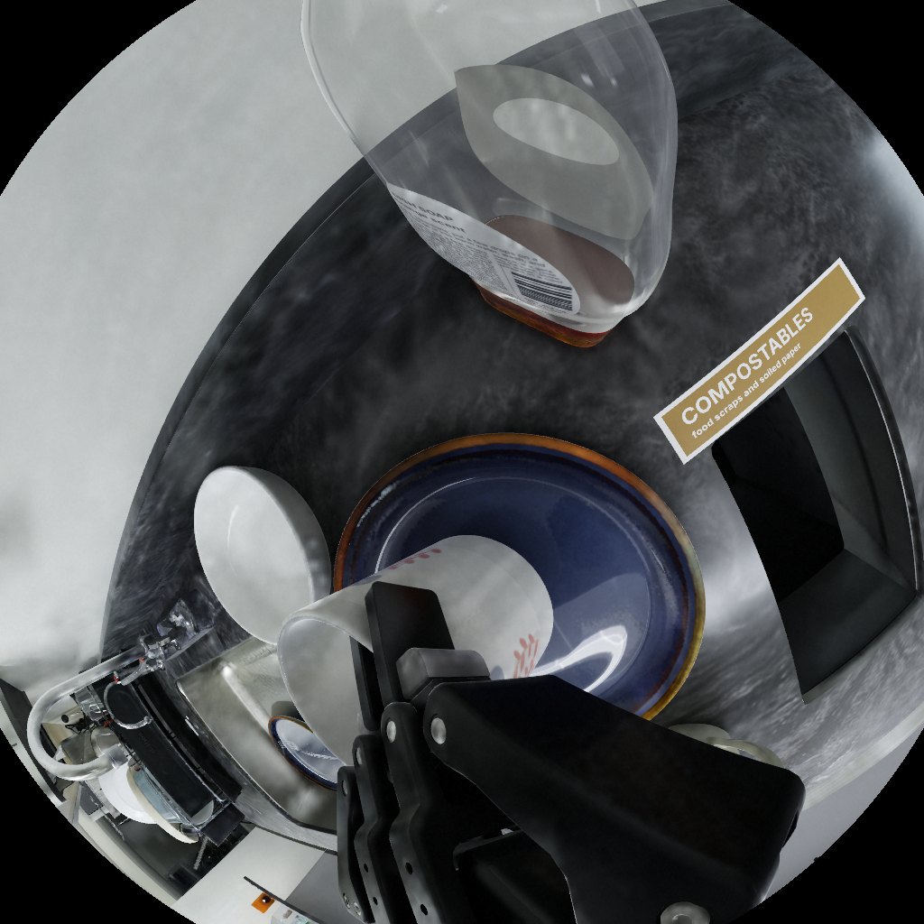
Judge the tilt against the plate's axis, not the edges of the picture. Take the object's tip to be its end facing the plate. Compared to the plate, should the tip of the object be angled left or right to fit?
Left.

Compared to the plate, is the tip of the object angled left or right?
Right.

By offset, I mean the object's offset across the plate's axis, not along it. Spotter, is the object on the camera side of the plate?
Yes

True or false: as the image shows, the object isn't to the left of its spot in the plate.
False

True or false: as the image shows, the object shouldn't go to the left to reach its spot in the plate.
True

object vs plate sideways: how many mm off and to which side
19.0 mm, left
